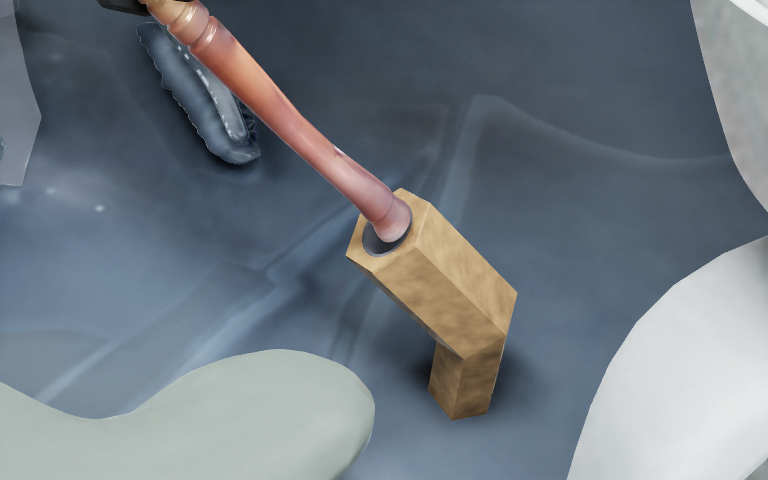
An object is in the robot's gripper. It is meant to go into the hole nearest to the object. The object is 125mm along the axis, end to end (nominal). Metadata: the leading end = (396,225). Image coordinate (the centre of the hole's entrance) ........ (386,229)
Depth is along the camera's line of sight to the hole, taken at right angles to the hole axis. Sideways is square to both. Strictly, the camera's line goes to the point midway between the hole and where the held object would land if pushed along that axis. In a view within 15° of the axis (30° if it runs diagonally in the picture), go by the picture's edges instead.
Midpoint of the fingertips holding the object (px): (150,5)
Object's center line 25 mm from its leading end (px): (332,162)
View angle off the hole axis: 53°
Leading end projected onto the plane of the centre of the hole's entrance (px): (403,231)
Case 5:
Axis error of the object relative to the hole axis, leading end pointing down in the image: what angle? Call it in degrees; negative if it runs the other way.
0
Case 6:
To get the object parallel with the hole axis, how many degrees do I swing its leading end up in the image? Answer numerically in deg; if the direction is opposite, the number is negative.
0
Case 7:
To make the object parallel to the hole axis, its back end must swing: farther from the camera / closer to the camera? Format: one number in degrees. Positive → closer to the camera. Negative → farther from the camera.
0
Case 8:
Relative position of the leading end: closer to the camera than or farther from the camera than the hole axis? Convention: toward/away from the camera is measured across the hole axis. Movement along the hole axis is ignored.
Closer
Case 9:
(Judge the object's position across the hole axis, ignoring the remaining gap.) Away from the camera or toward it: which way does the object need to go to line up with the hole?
away
